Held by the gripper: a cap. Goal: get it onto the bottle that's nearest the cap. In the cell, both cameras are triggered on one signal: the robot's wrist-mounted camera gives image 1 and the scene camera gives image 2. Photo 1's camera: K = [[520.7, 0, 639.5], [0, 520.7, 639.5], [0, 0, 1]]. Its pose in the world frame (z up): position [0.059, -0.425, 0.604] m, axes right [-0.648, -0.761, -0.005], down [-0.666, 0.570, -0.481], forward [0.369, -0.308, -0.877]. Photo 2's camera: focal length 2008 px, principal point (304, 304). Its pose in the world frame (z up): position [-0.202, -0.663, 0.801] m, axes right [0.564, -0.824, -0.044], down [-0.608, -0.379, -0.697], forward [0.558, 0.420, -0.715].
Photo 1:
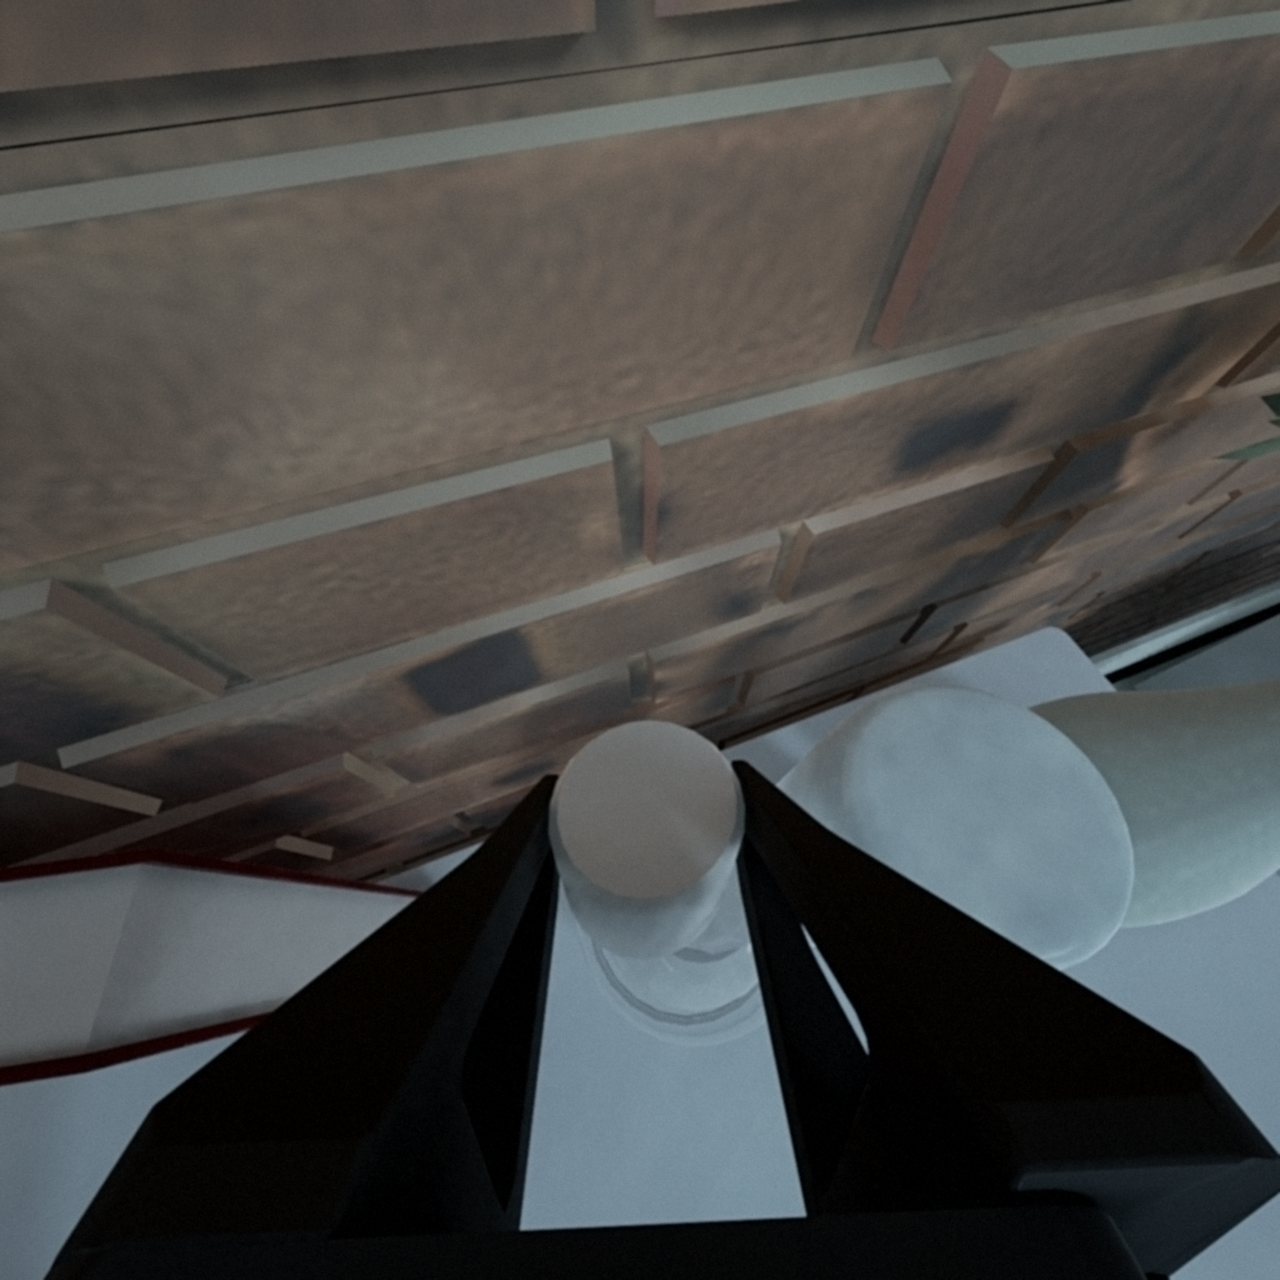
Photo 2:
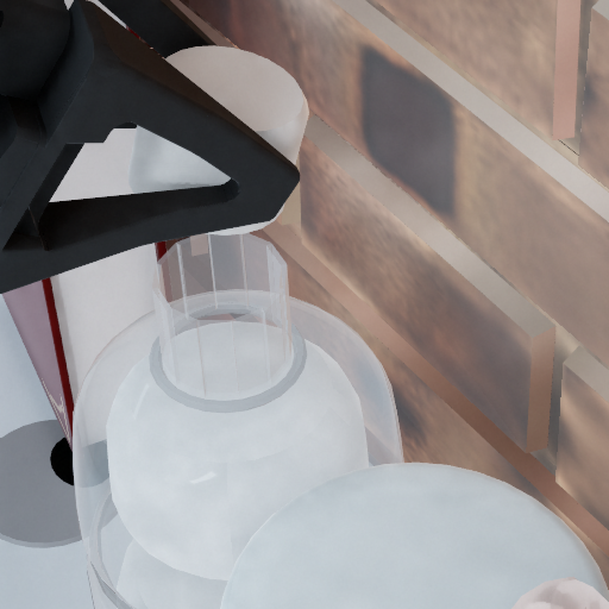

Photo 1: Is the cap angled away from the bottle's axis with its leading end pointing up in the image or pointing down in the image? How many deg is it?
Down, 14.5 degrees
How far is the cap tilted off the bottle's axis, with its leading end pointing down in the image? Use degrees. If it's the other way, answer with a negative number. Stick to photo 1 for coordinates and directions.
14.5
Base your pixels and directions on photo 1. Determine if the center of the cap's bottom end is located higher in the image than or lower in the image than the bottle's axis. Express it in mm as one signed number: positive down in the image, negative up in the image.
-1.9
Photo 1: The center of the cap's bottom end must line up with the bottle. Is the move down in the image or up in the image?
Down
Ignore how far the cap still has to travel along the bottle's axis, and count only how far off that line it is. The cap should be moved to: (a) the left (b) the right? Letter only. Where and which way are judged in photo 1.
b
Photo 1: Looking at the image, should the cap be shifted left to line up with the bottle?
No
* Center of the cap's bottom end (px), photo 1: (646, 861)
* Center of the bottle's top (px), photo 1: (711, 876)
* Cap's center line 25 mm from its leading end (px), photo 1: (646, 810)
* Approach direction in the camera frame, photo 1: [0.01, 0.48, 0.88]
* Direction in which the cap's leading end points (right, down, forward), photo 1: [0.00, 0.68, 0.73]
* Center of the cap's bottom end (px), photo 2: (207, 185)
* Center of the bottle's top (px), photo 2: (219, 276)
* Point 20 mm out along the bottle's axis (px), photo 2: (213, 214)
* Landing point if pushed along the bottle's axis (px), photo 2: (211, 230)
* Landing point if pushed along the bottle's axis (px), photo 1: (645, 867)
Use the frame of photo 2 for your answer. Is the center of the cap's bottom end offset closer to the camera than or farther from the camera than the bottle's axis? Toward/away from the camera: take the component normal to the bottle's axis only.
Farther
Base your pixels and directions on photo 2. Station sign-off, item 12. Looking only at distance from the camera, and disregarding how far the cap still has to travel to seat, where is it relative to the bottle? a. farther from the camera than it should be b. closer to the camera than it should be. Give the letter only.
a
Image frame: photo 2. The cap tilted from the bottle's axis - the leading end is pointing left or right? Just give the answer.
Left
